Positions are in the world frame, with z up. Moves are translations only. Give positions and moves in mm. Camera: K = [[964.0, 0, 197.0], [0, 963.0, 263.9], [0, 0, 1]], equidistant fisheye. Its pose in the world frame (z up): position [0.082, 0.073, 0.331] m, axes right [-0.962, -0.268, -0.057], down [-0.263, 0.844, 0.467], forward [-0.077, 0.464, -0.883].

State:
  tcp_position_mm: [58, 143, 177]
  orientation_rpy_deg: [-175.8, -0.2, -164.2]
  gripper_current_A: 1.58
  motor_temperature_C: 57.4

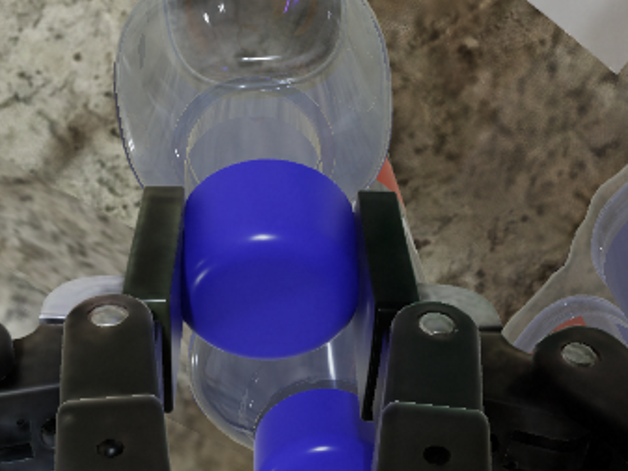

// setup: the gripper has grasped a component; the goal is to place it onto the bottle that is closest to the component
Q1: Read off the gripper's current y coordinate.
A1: 143 mm
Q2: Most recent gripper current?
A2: 1.58 A
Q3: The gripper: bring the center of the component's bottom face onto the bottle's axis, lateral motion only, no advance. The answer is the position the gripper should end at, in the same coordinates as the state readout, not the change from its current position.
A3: [62, 138, 177]
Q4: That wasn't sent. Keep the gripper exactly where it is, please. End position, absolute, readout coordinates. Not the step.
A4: [58, 143, 177]
